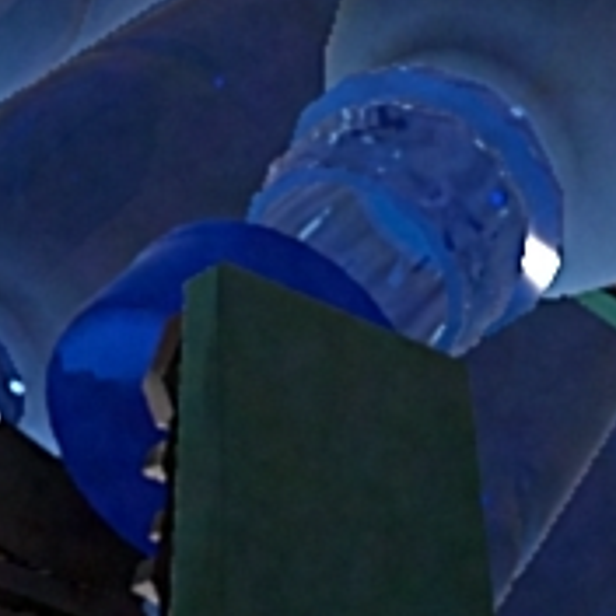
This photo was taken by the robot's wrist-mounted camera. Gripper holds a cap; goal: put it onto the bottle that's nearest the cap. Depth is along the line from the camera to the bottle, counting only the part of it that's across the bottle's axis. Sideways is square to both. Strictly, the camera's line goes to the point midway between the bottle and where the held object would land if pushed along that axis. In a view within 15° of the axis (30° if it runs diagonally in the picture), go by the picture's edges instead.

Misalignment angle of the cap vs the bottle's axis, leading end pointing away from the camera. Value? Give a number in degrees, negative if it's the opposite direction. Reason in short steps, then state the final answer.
Leading end at (265, 370)
10 mm back along its center line: (203, 431)
If it were straight, that would be at (204, 430)
The difference has a component of 1.0 px away from the camera
At about 8.2 px/mm, that's 1.0 / 8.2 = 0.1 mm
Its rear end leans asin(0.1 / 10) = 1° that way, so its leading end points toward the camera
Final answer: -1

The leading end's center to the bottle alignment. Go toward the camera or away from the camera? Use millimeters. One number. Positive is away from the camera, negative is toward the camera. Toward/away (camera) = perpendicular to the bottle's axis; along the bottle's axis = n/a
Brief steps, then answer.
Leading end at (265, 370), bottle at (347, 279)
Gap along the axis ≈ 20.2 mm
Pushed straight on, it lands at (371, 263)
Its miss has a component of 28.1 px toward the camera
Scale that way ≈ 7.99 px/mm
Offset = 28.1 / 7.99 = 3.5 mm
Final answer: 3.5

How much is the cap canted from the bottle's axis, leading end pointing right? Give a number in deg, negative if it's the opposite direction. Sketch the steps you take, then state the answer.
Leading end at (265, 370)
10 mm back along its center line: (203, 431)
If it were straight, that would be at (204, 430)
The difference has a component of 0.1 px right
At about 12.28 px/mm, that's 0.1 / 12.28 = 0.0 mm
Its rear end leans asin(0.0 / 10) = 0° that way
Final answer: 0

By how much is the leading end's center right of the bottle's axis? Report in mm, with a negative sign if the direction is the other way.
0.6
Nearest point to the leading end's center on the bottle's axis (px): (240, 385)
